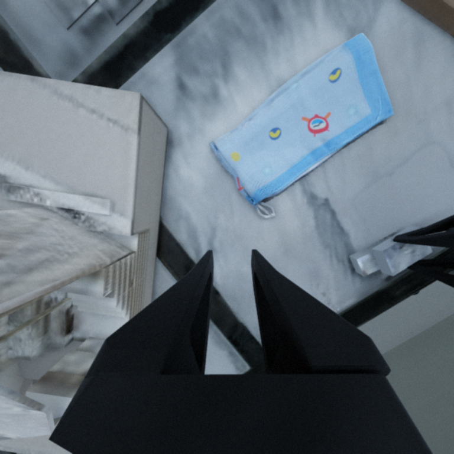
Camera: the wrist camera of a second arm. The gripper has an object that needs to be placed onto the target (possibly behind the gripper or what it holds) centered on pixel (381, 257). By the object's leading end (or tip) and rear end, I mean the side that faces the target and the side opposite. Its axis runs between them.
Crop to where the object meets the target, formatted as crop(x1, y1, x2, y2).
crop(334, 190, 454, 310)
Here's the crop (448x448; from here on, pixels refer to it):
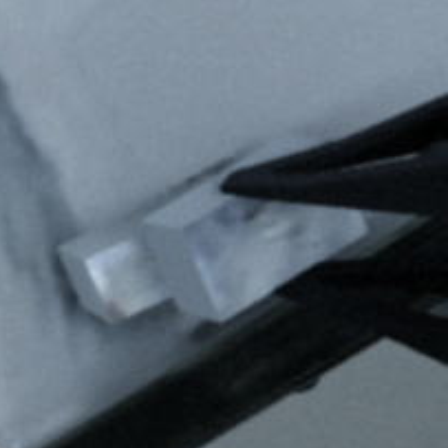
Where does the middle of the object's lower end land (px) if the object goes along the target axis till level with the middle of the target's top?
[213, 217]
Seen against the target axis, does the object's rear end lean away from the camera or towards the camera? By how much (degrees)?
Away, 5.5°
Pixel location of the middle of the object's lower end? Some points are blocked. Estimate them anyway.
[230, 222]
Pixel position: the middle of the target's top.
[178, 254]
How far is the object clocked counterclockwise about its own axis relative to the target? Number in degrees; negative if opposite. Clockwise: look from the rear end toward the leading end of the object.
-0.1
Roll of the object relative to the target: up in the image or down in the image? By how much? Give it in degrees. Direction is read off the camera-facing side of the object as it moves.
Up, 0.1°
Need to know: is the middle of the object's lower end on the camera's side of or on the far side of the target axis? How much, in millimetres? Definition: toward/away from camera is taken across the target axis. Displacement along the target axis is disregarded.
Far side, 7.3 mm
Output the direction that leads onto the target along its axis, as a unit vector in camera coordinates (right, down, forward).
[0.02, -0.15, 0.99]
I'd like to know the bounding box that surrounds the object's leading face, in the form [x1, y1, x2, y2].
[139, 136, 317, 309]
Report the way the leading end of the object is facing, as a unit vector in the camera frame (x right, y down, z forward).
[-0.11, -0.06, 0.99]
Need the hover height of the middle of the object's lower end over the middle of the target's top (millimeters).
7.7 mm
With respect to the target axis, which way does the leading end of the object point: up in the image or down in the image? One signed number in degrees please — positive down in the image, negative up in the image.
6.9
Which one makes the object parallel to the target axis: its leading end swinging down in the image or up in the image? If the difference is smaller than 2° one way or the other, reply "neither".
Up
